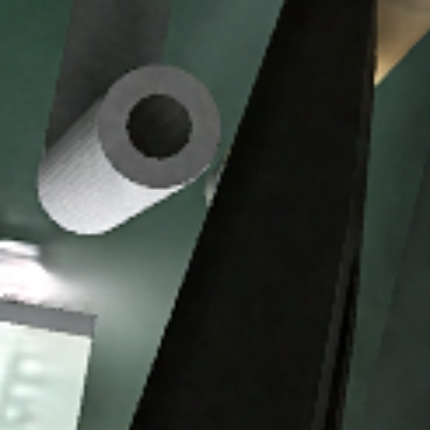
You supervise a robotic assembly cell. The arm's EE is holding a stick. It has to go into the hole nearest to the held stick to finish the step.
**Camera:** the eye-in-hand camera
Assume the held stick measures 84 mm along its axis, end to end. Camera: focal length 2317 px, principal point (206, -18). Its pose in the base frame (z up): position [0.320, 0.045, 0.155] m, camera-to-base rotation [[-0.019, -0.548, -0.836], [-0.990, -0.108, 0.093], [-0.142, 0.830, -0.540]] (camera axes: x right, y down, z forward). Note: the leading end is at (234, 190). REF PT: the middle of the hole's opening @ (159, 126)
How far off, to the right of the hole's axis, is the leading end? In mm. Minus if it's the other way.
4

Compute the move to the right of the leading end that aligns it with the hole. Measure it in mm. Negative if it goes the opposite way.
-4

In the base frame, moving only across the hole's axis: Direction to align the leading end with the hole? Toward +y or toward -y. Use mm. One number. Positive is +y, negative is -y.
5

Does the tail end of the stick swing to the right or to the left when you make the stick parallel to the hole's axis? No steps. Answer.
Right

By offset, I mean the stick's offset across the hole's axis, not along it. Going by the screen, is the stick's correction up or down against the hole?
The correction is up on the screen.

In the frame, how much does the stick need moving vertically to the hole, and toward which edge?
7 mm, toward the top edge

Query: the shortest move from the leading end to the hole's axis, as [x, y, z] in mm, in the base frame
[3.3, 4.8, -5.2]

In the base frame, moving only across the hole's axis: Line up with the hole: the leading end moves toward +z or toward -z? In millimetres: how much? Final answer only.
-z, 5 mm

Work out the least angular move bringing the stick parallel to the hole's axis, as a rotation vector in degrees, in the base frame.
[0, -3, -3]

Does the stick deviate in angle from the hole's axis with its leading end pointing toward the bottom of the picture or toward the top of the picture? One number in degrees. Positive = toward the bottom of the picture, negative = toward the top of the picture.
4

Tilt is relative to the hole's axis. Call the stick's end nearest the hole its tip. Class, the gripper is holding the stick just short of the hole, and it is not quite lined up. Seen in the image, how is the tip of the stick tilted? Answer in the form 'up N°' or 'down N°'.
down 4°

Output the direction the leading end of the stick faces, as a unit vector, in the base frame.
[-0.94, 0.19, -0.30]

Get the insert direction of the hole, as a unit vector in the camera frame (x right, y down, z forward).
[-0.17, 0.18, 0.97]

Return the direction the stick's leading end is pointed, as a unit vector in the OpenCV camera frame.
[-0.12, 0.25, 0.96]

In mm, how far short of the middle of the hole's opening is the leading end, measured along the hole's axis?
Unclear when looking along the axis: about 0 to 18 mm. A look from the side would help.

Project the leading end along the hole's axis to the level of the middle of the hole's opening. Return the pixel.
(207, 204)

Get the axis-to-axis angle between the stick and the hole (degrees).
5 deg
